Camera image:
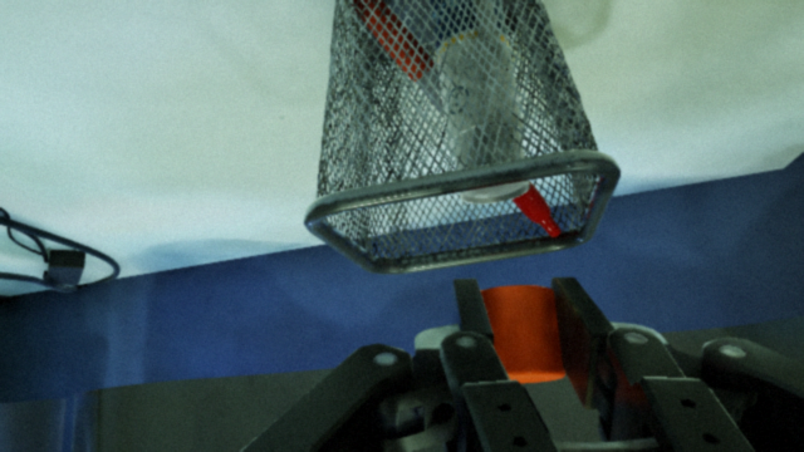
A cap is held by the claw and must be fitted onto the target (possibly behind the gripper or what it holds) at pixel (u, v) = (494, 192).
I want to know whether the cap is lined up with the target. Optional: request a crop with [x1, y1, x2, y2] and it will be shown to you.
[340, 120, 630, 410]
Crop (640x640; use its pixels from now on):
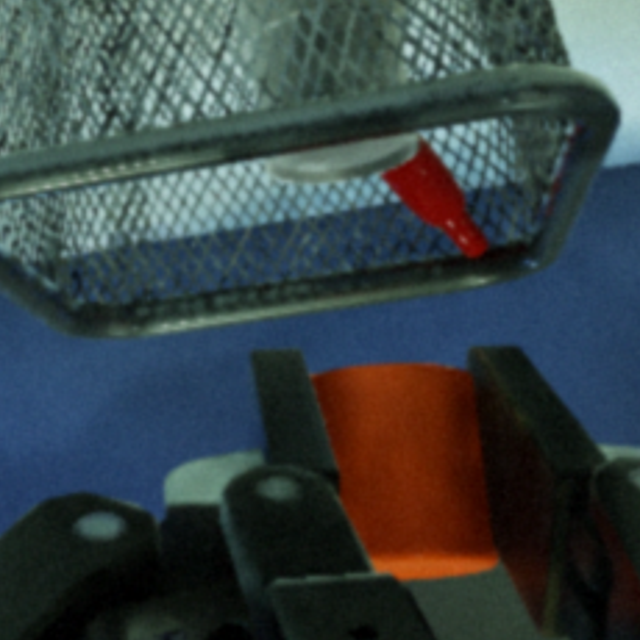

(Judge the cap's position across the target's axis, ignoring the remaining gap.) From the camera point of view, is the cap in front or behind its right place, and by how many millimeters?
In front, 4 mm

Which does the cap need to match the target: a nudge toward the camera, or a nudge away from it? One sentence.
It needs a nudge away from the camera.

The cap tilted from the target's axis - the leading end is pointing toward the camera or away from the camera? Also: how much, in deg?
away, 5.4 deg

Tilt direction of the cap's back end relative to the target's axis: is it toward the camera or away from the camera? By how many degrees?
toward, 5.4 deg

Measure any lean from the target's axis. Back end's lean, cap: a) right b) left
b

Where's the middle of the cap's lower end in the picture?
(378, 387)

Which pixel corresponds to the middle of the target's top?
(341, 159)

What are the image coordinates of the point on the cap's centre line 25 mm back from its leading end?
(396, 570)

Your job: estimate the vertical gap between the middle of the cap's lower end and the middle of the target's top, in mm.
36 mm

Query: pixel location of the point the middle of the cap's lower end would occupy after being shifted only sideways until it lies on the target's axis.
(378, 391)

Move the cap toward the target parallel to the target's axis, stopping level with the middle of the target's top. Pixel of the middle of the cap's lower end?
(340, 151)
